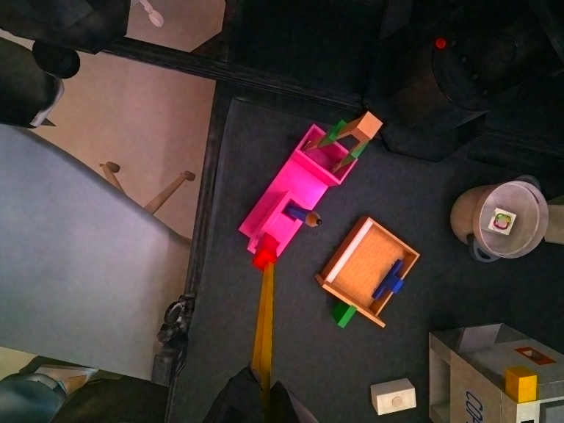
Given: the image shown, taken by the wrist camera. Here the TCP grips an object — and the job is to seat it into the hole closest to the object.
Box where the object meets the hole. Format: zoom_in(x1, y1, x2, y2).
zoom_in(200, 190, 300, 290)
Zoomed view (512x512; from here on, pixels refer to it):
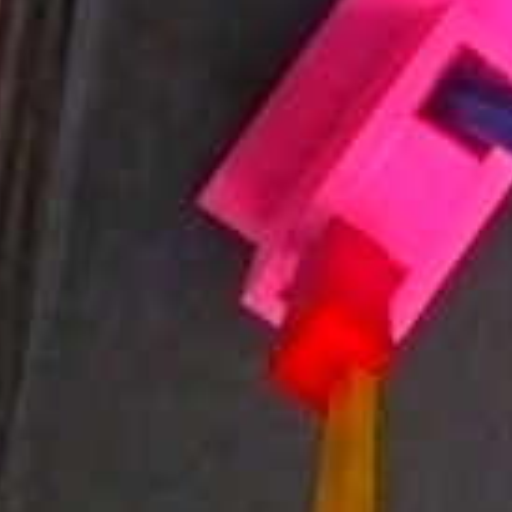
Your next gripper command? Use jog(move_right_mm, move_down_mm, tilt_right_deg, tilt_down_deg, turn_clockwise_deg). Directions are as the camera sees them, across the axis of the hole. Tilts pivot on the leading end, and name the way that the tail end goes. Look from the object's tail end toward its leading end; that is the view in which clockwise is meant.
jog(0.0, 6.3, 3, -4, -1)
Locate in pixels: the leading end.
[344, 259]
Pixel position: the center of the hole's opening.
[343, 282]
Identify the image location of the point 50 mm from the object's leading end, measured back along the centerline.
[332, 343]
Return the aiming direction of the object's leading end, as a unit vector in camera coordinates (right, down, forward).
[-0.03, -0.15, 0.99]
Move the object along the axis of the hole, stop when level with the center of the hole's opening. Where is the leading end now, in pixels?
[343, 254]
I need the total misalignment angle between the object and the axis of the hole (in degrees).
5.6 deg
